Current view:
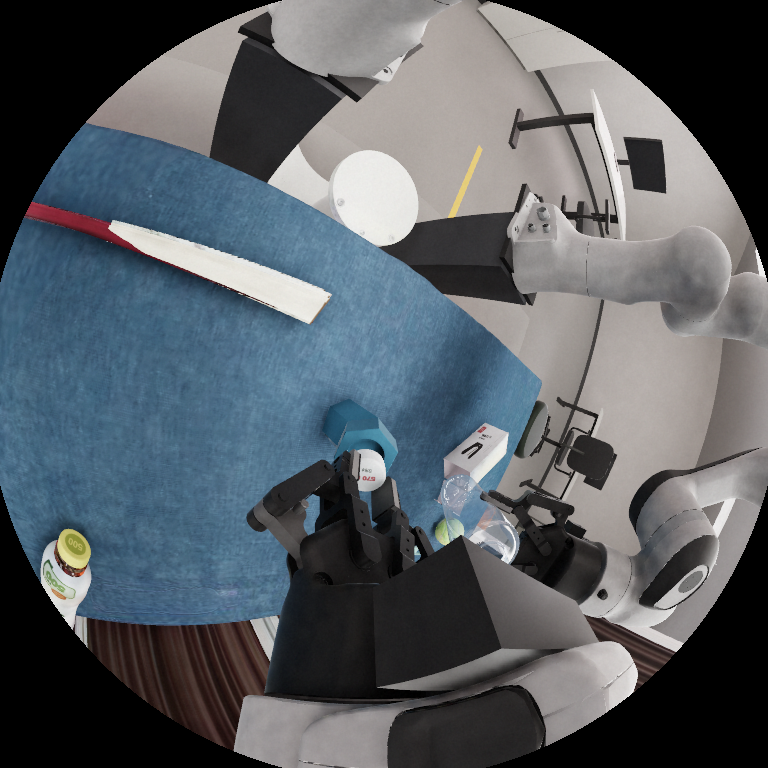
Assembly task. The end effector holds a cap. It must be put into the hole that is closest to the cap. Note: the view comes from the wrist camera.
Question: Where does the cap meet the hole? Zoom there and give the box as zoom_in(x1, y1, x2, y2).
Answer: zoom_in(320, 410, 420, 510)
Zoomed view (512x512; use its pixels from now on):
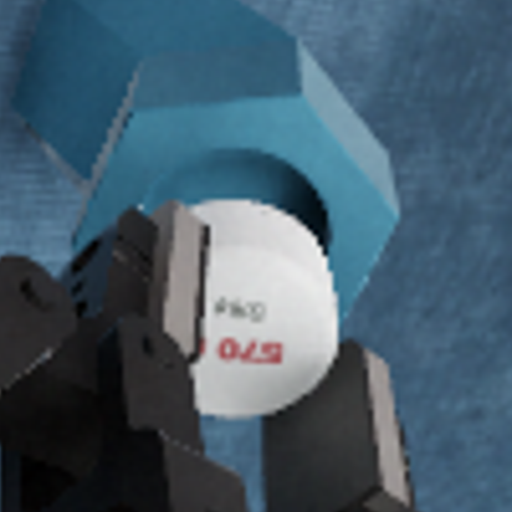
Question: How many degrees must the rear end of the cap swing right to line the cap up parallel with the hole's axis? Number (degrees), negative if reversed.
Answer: -1
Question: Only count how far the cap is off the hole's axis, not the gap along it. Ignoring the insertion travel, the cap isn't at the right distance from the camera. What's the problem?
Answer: It's too close to the camera.
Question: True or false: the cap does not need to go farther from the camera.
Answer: False
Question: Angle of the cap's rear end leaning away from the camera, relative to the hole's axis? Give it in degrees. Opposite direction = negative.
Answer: +2
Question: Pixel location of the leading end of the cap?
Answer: (232, 284)
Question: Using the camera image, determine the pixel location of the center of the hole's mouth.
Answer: (233, 235)
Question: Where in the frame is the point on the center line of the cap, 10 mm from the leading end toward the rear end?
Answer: (232, 316)
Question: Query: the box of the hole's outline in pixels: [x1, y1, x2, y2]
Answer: [136, 148, 330, 316]
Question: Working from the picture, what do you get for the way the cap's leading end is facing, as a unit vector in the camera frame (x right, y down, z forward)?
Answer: [-0.06, -0.25, 0.97]
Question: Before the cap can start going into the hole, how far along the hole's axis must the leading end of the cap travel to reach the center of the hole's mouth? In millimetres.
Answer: 20.9 mm
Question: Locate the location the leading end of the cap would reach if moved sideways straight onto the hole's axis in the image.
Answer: (230, 293)
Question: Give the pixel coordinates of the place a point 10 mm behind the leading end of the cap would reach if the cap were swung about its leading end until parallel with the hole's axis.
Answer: (231, 315)
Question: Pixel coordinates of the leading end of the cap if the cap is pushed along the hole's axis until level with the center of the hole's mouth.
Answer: (234, 225)
